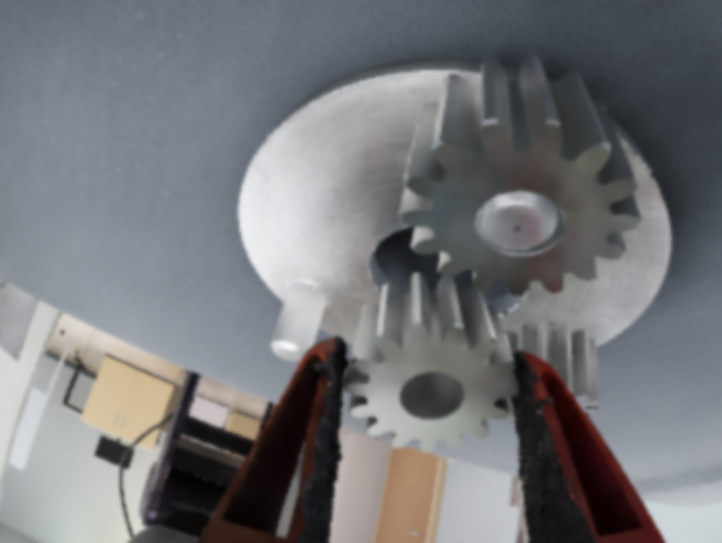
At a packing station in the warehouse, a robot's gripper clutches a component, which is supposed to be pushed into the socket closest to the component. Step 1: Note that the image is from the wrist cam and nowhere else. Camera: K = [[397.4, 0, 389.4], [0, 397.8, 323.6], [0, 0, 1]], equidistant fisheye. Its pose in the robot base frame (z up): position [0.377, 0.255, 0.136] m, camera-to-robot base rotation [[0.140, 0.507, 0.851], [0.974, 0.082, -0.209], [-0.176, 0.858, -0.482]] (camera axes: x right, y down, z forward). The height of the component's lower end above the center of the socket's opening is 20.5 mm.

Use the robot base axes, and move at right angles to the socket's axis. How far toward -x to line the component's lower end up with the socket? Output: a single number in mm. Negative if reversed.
0.4
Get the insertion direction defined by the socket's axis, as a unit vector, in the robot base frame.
[0.00, 0.00, -1.00]
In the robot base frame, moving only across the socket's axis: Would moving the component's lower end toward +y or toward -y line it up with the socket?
+y
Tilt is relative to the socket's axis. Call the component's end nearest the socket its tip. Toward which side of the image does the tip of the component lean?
Left
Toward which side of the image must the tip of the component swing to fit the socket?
Right
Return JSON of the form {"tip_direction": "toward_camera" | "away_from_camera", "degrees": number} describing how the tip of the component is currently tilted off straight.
{"tip_direction": "away_from_camera", "degrees": 28}
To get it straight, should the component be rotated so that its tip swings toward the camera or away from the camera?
Toward the camera
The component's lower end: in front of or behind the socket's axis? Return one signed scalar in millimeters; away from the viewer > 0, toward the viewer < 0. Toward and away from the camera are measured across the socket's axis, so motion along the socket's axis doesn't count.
0.8
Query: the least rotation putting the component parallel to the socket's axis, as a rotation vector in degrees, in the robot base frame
[11, 27, 0]
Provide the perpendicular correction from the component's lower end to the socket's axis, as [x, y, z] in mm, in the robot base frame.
[-0.4, 3.8, 0.0]
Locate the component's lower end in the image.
(428, 337)
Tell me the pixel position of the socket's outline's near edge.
(456, 224)
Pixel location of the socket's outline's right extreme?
(527, 292)
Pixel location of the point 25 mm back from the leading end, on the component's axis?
(432, 397)
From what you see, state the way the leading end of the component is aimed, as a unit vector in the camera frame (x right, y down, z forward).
[0.04, -0.54, 0.84]
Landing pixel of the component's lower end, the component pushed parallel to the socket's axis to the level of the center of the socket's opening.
(436, 281)
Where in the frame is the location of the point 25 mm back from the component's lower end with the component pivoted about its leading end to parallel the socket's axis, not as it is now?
(415, 420)
